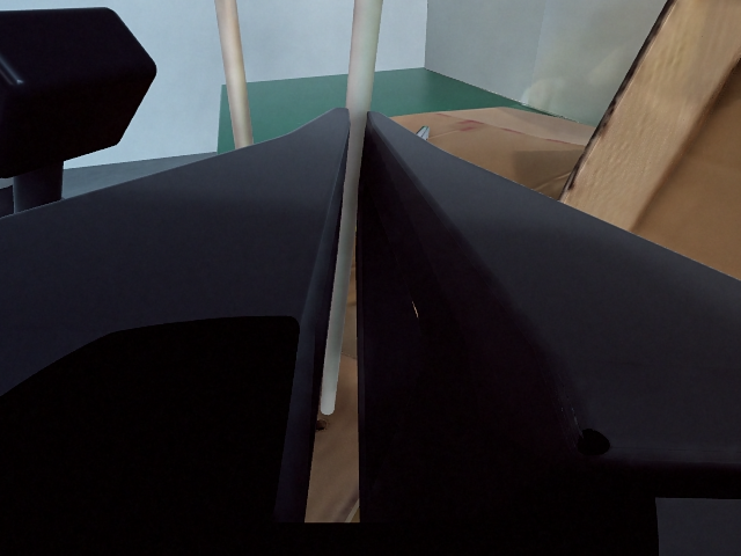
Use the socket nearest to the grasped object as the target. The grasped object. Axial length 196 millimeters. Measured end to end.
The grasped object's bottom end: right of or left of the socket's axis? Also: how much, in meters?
0.0031 m right
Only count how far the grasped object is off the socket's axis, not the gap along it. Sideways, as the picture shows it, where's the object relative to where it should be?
Too far right
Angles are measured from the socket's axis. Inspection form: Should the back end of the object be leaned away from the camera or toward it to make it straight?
The back end should be leaned 12° away from the camera.
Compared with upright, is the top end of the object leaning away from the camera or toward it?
toward
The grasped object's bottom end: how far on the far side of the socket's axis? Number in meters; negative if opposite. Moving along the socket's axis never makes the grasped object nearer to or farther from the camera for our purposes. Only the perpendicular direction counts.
0.0018
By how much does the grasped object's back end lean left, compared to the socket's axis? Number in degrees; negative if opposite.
-7
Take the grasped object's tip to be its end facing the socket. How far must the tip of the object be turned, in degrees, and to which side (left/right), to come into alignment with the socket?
7 degrees, right
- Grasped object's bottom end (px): [327, 409]
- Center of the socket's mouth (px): [320, 425]
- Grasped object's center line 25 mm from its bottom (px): [331, 365]
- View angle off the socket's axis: 40°
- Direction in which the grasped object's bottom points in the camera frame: [-0.12, 0.73, 0.67]
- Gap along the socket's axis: 0.0047 m
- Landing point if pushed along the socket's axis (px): [328, 419]
